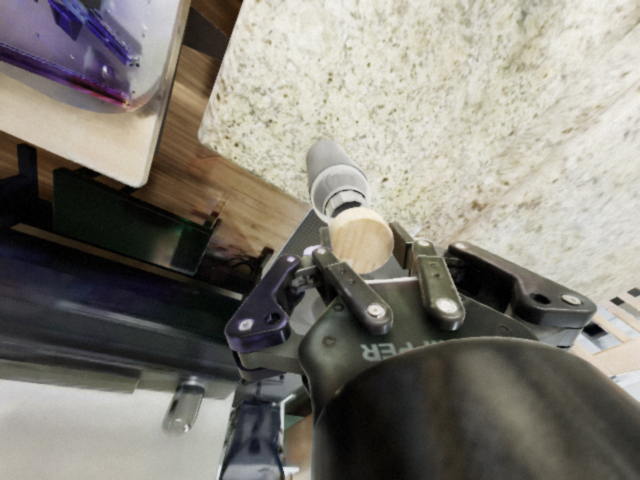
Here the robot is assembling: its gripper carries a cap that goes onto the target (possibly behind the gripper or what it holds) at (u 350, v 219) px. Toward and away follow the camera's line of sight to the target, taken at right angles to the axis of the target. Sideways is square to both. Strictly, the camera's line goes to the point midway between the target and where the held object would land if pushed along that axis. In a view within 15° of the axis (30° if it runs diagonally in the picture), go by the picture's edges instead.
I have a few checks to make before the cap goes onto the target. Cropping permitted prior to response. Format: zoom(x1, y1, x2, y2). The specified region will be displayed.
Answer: zoom(290, 180, 400, 290)
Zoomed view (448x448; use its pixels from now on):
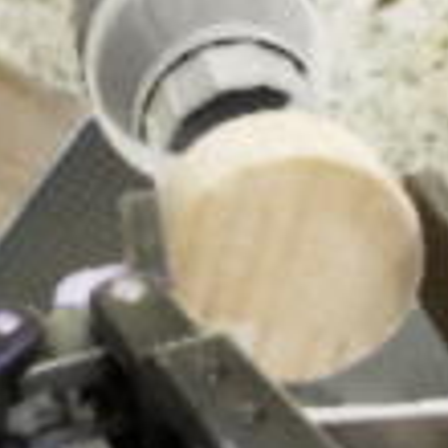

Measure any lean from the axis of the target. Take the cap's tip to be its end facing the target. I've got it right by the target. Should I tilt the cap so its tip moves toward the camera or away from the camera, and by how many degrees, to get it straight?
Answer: Tip toward the camera, 9°
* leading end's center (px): [270, 224]
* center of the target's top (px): [246, 162]
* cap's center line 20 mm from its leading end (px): [290, 268]
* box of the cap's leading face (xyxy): [152, 110, 389, 326]
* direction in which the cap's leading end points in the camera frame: [-0.03, -0.43, 0.90]
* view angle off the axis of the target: 32 deg
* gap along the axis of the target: 25.5 mm
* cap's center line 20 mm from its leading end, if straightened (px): [294, 282]
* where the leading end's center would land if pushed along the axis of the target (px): [245, 165]
